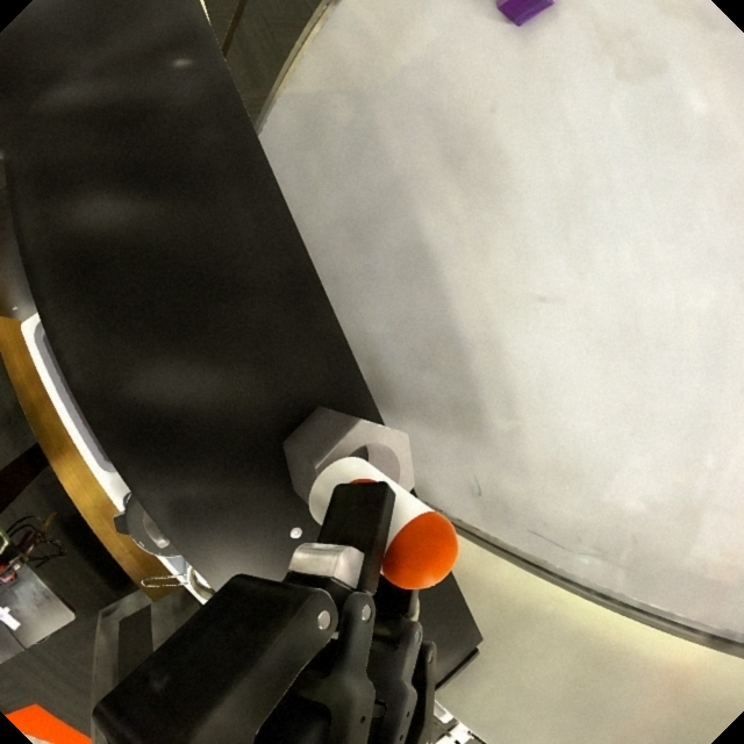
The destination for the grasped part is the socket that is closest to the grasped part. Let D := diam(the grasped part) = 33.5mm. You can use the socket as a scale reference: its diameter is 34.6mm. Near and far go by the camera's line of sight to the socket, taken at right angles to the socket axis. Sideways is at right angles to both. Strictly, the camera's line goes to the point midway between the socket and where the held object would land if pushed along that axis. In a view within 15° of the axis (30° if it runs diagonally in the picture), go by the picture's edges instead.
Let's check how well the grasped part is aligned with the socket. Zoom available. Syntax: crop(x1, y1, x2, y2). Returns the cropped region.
crop(140, 340, 470, 670)
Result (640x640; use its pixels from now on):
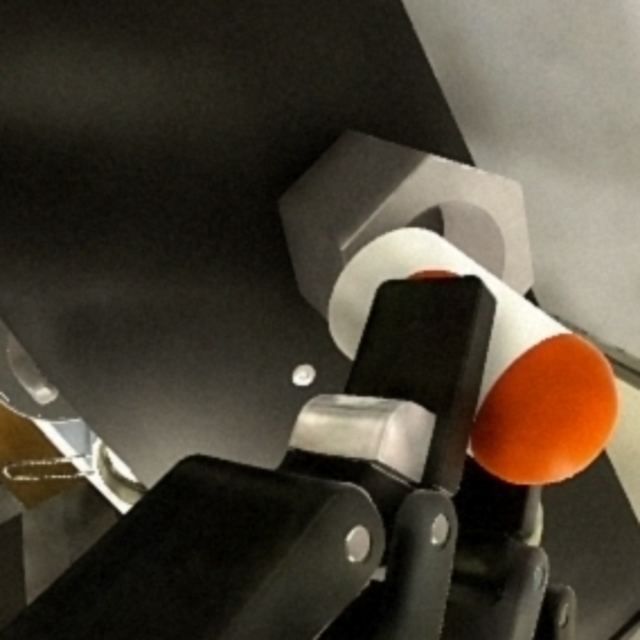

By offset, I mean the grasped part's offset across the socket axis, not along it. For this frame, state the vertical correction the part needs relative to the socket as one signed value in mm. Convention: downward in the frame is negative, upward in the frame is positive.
+12.0 mm

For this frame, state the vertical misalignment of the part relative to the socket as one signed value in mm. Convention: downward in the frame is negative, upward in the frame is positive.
-12.0 mm

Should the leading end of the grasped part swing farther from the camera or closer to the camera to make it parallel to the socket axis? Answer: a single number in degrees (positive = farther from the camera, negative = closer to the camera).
10.3

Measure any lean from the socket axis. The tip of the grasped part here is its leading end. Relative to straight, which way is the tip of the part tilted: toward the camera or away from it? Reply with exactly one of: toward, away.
toward

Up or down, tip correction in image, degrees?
Down 2.9°

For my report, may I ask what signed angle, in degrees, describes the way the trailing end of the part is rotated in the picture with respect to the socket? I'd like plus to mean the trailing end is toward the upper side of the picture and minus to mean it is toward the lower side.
-2.9°

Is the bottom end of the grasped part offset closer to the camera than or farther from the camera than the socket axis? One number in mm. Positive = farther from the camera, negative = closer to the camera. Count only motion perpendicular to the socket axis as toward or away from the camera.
-14.6

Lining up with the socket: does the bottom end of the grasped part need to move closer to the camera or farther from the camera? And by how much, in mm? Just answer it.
14.6 mm farther
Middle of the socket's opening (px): [448, 269]
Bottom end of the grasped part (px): [393, 295]
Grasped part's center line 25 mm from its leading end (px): [464, 351]
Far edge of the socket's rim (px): [492, 298]
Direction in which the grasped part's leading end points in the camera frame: [-0.61, -0.20, 0.77]
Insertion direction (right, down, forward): [-0.53, -0.05, 0.85]

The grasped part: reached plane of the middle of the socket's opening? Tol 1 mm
No
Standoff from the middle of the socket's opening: 7.8 mm
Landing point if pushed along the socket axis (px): [377, 284]
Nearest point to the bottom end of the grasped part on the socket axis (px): [465, 279]
